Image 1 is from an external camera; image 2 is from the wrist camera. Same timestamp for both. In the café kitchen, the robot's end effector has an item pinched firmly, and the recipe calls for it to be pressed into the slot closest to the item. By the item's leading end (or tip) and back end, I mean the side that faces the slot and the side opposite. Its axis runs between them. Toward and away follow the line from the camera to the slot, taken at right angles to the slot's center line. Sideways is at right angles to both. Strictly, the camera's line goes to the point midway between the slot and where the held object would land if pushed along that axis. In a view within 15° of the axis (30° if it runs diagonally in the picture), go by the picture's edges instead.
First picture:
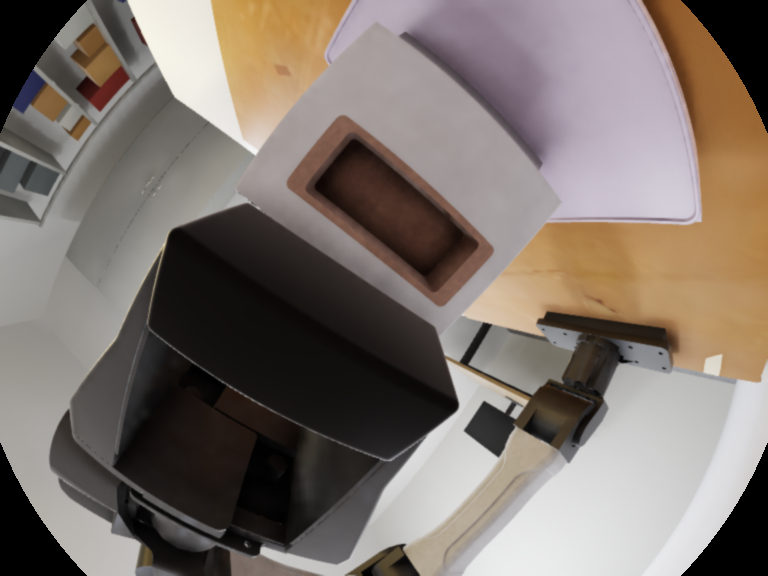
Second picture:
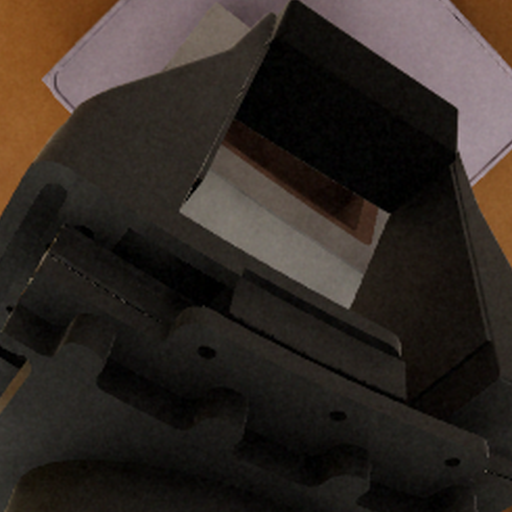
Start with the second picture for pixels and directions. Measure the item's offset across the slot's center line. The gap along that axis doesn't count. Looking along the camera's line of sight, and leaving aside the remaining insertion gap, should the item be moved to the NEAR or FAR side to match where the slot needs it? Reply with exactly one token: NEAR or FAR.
FAR
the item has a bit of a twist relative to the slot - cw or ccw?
ccw
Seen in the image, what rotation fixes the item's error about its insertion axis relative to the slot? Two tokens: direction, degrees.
clockwise 4
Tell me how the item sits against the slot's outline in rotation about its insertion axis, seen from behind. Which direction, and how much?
Counterclockwise, 4 degrees
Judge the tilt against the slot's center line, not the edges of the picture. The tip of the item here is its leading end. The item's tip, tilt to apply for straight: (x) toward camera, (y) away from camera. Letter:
x
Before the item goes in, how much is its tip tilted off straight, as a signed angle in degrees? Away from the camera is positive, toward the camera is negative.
+3°
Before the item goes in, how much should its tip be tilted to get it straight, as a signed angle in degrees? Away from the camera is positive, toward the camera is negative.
-3°
